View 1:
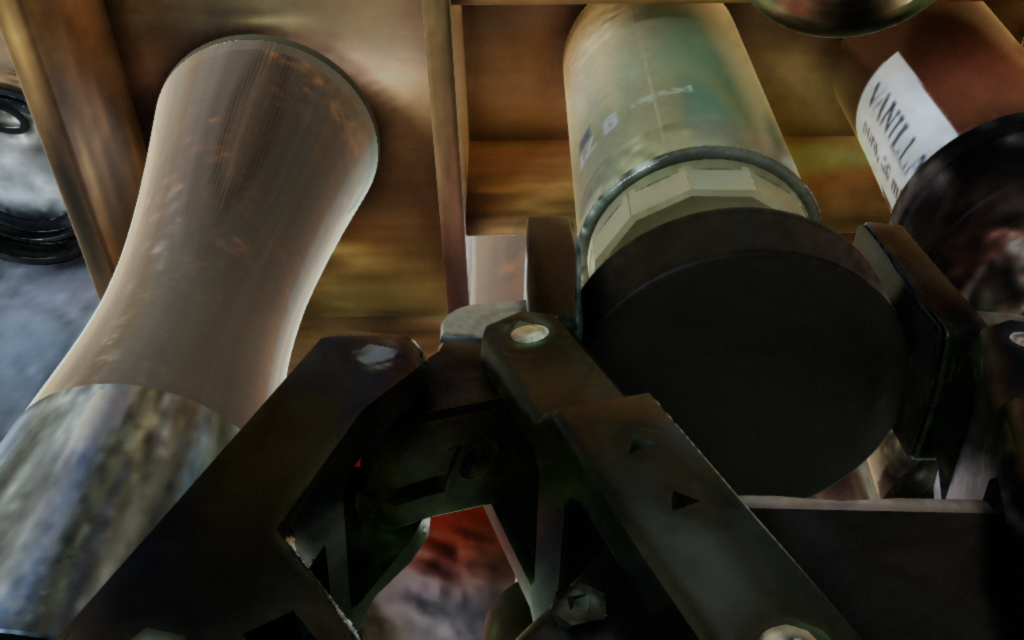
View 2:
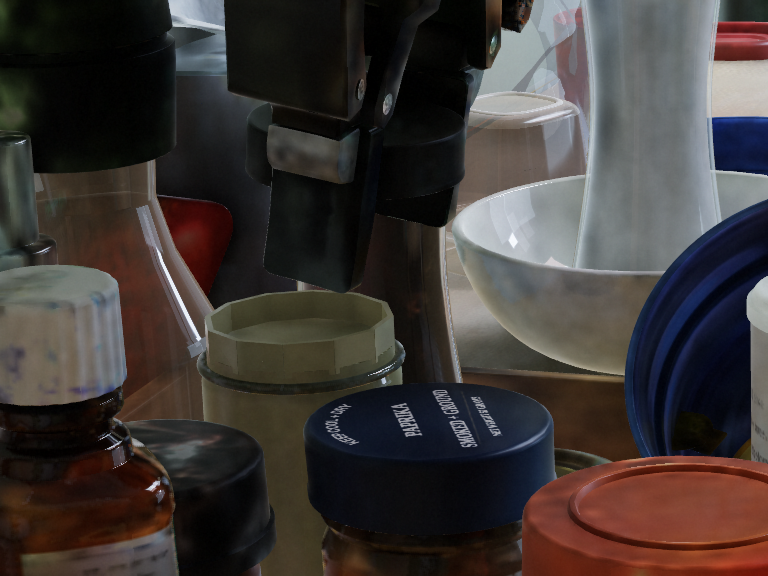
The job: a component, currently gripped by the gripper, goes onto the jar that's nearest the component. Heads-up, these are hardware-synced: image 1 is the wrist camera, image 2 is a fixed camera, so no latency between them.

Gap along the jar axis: 34 mm
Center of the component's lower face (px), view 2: (355, 170)
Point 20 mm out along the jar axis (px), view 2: (294, 232)
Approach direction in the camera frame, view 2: [0.04, 0.96, 0.27]
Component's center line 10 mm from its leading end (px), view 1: (734, 390)
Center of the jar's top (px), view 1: (705, 285)
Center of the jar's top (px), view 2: (298, 316)
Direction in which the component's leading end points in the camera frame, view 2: [-0.03, 0.95, 0.31]

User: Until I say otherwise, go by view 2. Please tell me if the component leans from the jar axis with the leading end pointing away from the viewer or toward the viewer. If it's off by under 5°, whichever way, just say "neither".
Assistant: neither

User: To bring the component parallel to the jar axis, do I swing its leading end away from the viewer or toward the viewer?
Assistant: Toward
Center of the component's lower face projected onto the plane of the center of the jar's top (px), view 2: (361, 314)
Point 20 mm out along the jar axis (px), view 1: (722, 355)
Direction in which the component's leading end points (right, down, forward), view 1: [0.00, -0.57, 0.82]
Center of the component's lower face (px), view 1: (722, 349)

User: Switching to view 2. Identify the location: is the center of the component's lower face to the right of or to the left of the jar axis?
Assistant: Right

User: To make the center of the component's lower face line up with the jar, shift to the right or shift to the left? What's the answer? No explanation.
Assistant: Left

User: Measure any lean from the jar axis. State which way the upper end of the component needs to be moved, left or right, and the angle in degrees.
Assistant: Left, 4 degrees

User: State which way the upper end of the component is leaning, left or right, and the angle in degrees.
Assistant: Right, 4 degrees
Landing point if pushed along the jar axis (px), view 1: (691, 224)

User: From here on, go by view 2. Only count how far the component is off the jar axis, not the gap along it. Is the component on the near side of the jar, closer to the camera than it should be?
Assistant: Yes
